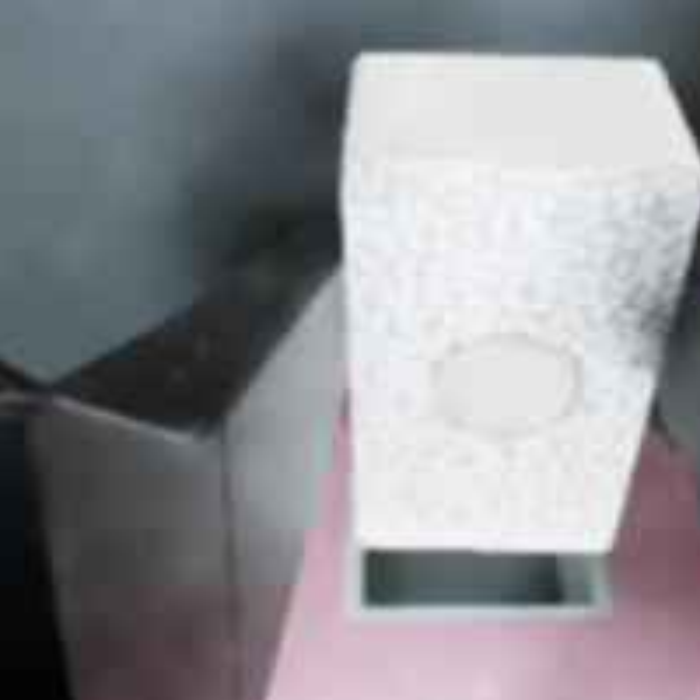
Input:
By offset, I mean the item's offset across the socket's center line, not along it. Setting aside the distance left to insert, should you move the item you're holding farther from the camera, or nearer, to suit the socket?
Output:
Farther
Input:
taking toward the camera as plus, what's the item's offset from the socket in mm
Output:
+2.3 mm
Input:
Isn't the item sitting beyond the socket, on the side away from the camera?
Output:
No
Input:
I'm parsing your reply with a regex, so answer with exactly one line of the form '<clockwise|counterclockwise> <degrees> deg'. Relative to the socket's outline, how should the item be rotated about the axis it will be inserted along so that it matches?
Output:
counterclockwise 2.2 deg
